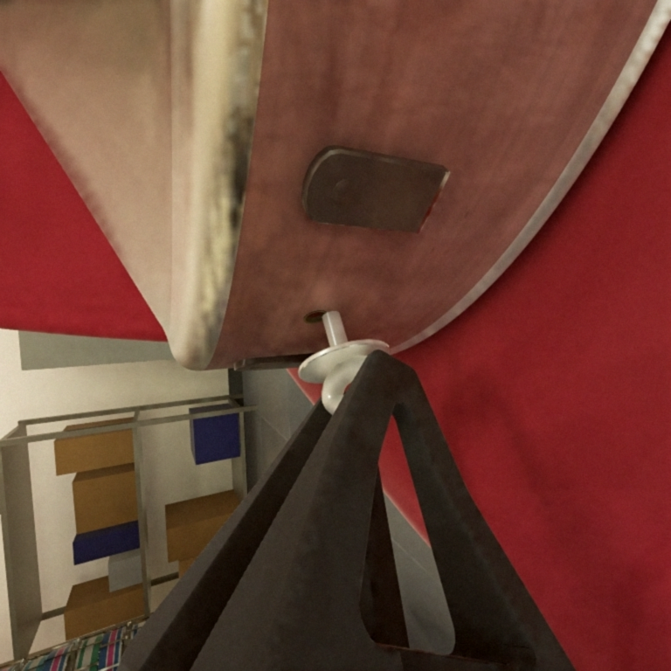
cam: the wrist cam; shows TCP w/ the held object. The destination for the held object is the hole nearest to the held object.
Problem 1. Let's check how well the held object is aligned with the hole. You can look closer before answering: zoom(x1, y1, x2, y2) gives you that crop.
zoom(270, 280, 390, 400)
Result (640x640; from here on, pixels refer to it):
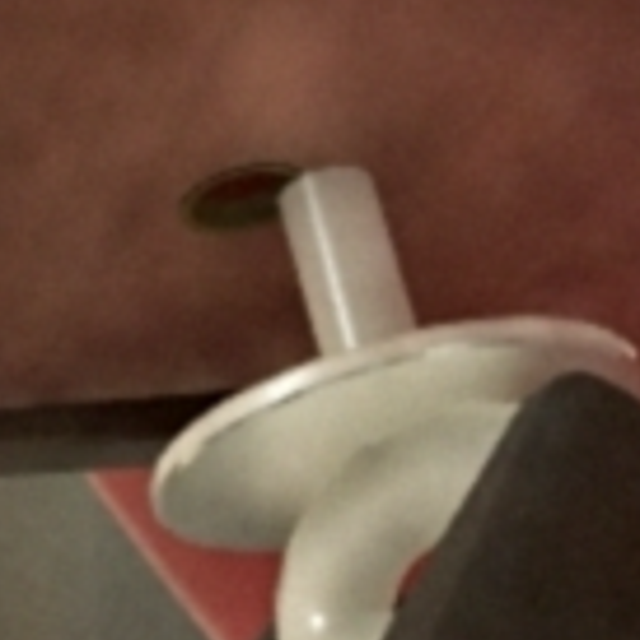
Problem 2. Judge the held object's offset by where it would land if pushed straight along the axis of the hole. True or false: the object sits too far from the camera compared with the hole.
False
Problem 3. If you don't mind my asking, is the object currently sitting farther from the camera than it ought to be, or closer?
closer
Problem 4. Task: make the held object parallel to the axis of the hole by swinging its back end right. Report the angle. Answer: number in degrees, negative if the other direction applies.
0
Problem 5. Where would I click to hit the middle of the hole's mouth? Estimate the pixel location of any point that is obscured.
(245,202)
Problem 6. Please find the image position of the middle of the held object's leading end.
(325,191)
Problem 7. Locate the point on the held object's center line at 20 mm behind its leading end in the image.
(419,512)
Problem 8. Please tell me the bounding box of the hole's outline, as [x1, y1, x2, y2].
[192, 175, 298, 228]
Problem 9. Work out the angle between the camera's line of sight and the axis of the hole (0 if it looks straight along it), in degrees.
63°
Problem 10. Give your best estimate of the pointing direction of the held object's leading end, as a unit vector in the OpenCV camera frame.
[-0.25, -0.88, 0.40]
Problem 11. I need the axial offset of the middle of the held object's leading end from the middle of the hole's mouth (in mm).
1.5 mm
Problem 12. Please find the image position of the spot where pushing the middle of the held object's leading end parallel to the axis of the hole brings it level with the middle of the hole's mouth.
(319,169)
